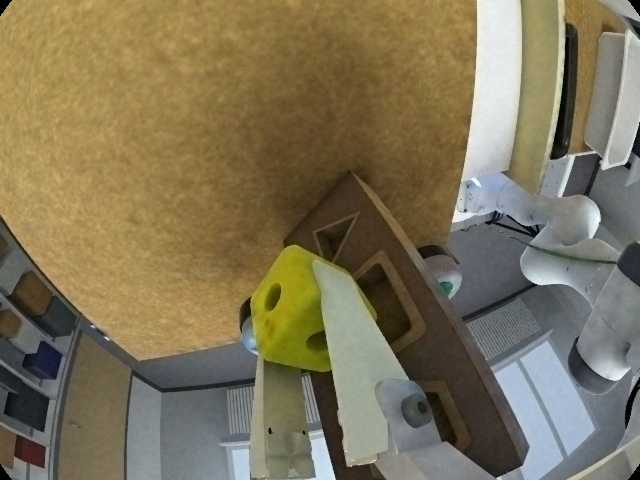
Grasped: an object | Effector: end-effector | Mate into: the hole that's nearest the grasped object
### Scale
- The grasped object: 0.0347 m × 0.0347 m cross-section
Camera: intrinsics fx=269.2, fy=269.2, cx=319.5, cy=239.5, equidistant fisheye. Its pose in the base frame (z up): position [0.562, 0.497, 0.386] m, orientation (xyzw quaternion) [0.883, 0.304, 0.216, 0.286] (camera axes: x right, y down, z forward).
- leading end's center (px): [340, 321]
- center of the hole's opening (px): [362, 316]
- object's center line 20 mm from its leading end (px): [303, 308]
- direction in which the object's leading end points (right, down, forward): [0.77, 0.42, 0.48]
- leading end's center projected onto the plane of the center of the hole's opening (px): [352, 325]

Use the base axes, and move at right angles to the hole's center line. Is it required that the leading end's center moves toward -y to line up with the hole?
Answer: no

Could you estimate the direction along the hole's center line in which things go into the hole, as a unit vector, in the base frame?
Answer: [1.00, 0.00, 0.00]

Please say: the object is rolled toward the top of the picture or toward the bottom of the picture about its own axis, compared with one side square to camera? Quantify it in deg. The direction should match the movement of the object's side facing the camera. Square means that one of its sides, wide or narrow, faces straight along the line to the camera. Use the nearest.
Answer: 32 degrees down

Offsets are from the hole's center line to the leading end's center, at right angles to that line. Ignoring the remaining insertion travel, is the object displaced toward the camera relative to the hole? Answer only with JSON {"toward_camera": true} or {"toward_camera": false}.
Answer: {"toward_camera": false}

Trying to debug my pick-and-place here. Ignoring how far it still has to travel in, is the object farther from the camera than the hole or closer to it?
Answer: Farther

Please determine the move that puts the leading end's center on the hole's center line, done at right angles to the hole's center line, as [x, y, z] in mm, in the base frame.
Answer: [0.0, 6.6, -0.6]

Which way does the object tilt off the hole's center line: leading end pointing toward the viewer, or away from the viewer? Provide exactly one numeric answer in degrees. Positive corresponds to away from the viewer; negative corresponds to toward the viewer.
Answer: -5

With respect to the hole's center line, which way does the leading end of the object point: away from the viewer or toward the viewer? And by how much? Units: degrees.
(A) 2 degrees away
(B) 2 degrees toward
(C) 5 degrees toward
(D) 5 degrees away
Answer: C

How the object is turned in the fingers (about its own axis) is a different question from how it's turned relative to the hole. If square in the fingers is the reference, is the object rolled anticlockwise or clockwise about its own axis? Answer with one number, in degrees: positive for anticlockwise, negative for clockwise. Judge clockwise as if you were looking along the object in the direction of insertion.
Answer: 12

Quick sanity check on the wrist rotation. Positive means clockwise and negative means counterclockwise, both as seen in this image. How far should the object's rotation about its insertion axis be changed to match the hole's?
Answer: 11°
